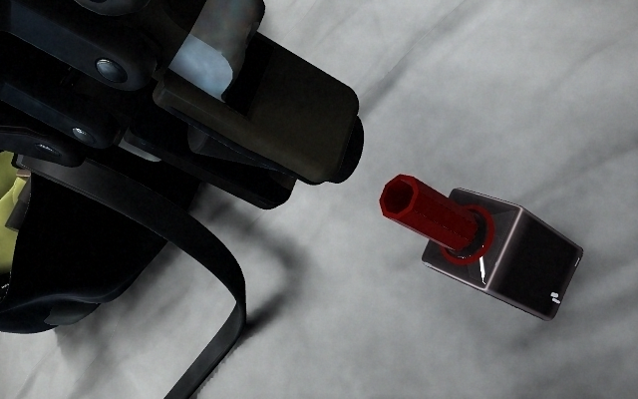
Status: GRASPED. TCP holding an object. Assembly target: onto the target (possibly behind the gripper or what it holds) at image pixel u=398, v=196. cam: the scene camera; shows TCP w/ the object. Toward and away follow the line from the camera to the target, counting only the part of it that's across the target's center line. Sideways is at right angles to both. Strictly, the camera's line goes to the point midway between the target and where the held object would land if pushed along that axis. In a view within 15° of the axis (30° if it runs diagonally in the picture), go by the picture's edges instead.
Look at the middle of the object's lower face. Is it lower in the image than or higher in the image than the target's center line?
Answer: Higher

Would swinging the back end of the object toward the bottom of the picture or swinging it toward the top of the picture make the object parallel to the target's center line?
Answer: Up

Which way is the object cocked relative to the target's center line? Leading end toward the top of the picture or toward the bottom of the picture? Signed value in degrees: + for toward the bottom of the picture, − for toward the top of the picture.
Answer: -13

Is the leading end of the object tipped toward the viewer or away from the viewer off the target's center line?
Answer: Toward

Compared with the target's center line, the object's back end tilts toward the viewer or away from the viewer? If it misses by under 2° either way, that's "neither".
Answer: Away
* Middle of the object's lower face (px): [343, 148]
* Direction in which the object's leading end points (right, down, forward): [0.85, 0.17, 0.49]
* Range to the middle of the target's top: 14.7 cm
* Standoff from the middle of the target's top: 22.8 mm
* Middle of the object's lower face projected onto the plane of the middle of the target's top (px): [403, 183]
